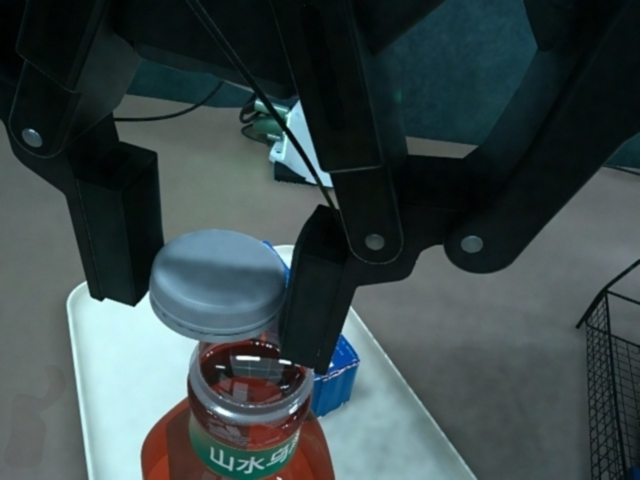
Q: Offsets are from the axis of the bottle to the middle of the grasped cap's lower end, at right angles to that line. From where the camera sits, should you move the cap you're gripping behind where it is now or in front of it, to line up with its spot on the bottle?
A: In front
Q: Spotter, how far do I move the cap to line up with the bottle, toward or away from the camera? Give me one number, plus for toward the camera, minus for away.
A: +8 mm
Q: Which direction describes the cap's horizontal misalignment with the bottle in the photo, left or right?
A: Left
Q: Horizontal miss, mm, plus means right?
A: -13 mm
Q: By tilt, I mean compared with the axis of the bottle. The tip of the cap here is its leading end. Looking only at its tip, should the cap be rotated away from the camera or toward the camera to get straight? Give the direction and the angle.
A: Away from the camera, 2°
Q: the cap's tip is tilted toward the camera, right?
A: yes
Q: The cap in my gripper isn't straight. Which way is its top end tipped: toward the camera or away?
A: Away from the camera.
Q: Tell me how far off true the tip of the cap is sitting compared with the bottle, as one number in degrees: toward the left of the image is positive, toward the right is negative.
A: 3°
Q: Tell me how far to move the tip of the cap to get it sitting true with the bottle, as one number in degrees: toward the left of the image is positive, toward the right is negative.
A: -3°
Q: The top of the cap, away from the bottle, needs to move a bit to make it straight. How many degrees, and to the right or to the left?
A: 3° to the left
